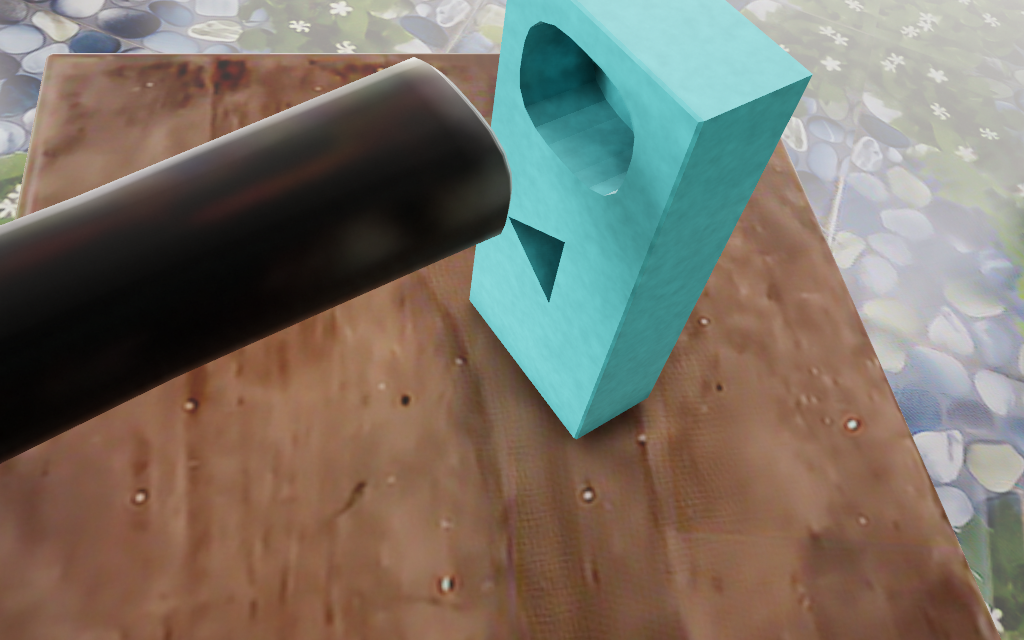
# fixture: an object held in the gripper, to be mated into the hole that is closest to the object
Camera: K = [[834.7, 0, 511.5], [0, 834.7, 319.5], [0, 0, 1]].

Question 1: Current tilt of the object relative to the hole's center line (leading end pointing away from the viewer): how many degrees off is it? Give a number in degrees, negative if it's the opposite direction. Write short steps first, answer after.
If it were straight, the object would be seen about 65° from end-on
It's seen about 66° from end-on
Its tail end leans 66 - 65 = 1° away from the viewer, so its leading end points toward the viewer
=> -1
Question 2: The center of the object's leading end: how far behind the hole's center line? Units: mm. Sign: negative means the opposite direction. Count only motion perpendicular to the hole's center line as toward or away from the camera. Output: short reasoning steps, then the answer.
Leading end at (464, 143), hole at (572, 110)
Gap along the axis ≈ 23.9 mm
Pushed straight in, it lands at (587, 95)
Its miss has a component of 19.1 px toward the viewer
Scale that way ≈ 3.32 px/mm
Offset = 19.1 / 3.32 = 5.8 mm
=> -5.8
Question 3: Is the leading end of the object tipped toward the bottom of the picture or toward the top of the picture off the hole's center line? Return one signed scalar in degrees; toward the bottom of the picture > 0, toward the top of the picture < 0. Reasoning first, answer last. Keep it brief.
Leading end at (464, 143)
50 mm back along its center line: (143, 281)
If it were straight, that would be at (137, 269)
The difference has a component of 13.9 px toward the bottom of the picture
At about 7.9 px/mm, that's 13.9 / 7.9 = 1.8 mm
Its tail end leans asin(1.8 / 50) = 2° that way, so its leading end points toward the top of the picture
=> -2
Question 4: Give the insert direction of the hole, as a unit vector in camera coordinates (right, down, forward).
[0.82, -0.41, 0.39]
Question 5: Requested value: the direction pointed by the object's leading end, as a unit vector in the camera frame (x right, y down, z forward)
[0.82, -0.44, 0.37]
